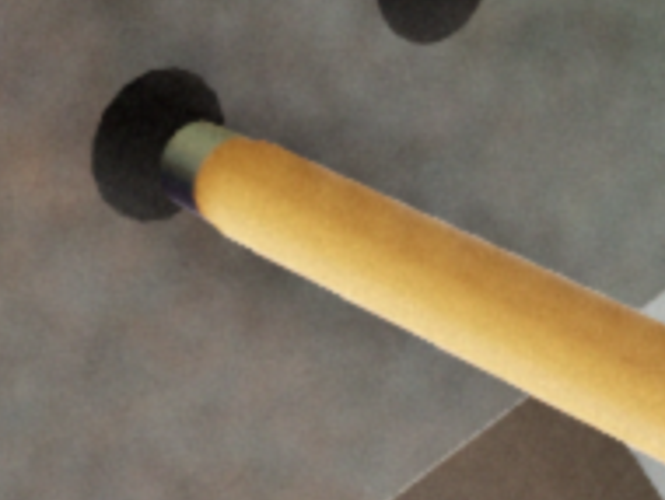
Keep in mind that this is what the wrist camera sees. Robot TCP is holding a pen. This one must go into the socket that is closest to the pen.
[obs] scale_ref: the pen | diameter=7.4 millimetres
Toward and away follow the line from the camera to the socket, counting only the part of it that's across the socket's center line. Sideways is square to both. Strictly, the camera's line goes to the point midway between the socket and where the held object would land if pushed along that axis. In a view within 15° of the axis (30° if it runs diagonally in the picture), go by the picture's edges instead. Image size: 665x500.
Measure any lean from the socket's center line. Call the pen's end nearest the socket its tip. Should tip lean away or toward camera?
away
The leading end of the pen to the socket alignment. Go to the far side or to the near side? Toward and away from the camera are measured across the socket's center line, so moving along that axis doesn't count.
near side
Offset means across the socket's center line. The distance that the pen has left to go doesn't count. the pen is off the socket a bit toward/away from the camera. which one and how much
away, 2.3 mm
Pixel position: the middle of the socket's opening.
(159,145)
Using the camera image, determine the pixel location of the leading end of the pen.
(185,158)
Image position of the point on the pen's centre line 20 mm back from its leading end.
(358,242)
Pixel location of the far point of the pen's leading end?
(214,172)
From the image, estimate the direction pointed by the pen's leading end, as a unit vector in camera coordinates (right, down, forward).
[-0.59, -0.21, 0.78]
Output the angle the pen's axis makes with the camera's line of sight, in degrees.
41 deg
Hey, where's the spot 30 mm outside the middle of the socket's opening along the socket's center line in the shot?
(412,269)
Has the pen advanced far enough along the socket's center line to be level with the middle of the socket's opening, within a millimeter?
yes
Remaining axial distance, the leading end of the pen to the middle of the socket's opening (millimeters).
0.6 mm
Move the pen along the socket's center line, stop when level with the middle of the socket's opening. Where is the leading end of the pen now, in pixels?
(180,156)
